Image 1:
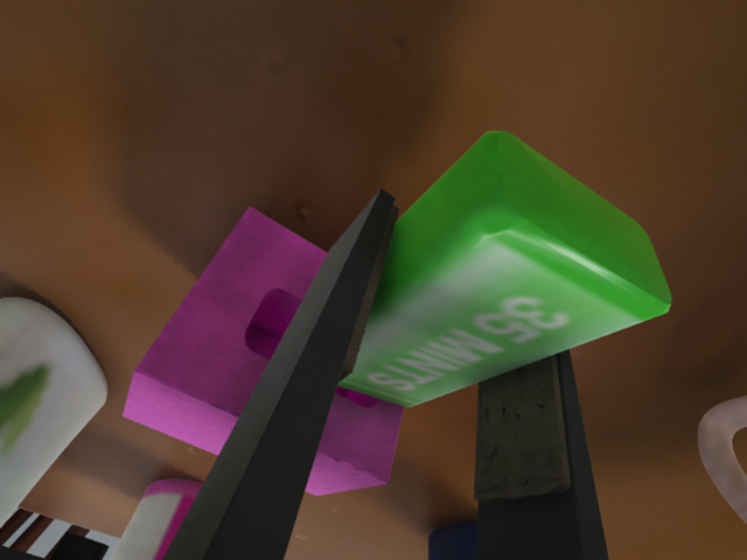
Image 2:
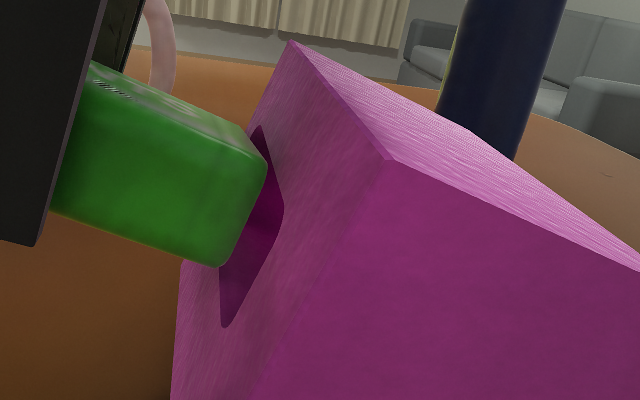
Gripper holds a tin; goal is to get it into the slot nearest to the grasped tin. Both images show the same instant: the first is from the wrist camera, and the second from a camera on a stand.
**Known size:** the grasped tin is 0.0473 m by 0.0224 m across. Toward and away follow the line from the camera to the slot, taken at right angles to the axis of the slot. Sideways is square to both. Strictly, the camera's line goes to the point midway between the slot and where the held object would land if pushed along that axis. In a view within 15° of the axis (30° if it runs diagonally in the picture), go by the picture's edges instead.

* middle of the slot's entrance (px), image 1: [323, 347]
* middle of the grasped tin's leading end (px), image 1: [359, 360]
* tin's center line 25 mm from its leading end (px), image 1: [402, 334]
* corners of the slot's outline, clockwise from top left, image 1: [271, 282], [393, 350], [377, 413], [238, 344]
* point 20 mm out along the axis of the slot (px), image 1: [352, 324]
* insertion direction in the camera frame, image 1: [-0.51, 0.46, 0.73]
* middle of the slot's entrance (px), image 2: [243, 211]
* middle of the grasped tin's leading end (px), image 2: [233, 189]
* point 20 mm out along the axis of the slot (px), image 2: [141, 172]
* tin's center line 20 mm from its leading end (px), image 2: [142, 152]
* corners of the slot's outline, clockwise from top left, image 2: [259, 118], [288, 217], [221, 342], [216, 207]
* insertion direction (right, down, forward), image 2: [0.87, 0.35, 0.35]
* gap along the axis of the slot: 0.7 mm
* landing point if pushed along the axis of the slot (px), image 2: [236, 190]
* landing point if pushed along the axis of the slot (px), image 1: [358, 361]
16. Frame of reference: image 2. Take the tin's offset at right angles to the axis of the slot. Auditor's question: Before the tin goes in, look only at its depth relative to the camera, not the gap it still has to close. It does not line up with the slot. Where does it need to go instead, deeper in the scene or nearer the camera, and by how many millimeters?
Nearer the camera, 12.6 mm
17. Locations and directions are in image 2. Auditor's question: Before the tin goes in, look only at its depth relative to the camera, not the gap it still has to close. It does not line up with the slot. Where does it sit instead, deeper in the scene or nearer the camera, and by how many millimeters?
Deeper in the scene, 12.6 mm
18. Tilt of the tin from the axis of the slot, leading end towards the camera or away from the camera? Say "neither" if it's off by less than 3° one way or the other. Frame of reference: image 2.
neither
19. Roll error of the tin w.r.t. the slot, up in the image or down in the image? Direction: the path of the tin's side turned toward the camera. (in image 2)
up
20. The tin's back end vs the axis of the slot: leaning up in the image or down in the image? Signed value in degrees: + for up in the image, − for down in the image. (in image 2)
1
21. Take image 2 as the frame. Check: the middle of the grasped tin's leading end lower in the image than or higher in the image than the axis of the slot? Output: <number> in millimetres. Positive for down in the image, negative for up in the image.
-3.4
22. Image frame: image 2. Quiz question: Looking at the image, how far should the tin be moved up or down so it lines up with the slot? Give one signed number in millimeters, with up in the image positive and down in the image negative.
-3.4 mm
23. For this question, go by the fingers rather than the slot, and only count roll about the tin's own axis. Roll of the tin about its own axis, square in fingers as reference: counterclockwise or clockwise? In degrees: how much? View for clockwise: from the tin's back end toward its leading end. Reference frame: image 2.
10° counterclockwise
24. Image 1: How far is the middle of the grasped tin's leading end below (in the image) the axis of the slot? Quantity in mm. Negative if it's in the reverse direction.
10.2
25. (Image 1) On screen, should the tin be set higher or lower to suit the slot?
higher
